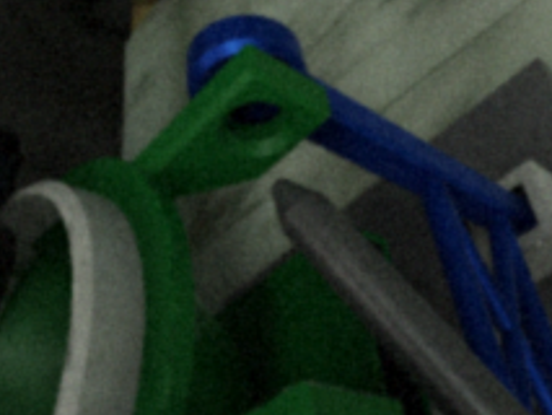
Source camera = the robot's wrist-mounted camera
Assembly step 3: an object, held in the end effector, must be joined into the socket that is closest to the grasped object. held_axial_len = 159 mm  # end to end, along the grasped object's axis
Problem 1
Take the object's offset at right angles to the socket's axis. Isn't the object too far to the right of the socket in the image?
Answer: Yes
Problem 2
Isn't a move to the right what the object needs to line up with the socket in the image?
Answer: No
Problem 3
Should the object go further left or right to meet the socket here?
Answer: left
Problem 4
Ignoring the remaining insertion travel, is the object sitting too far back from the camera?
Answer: Yes.
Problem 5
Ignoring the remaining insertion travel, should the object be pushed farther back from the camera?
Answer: No.
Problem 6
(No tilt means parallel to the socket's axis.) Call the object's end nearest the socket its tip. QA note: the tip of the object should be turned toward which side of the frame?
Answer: Right
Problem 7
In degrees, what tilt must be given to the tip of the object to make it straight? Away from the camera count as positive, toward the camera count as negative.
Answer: +5.4°
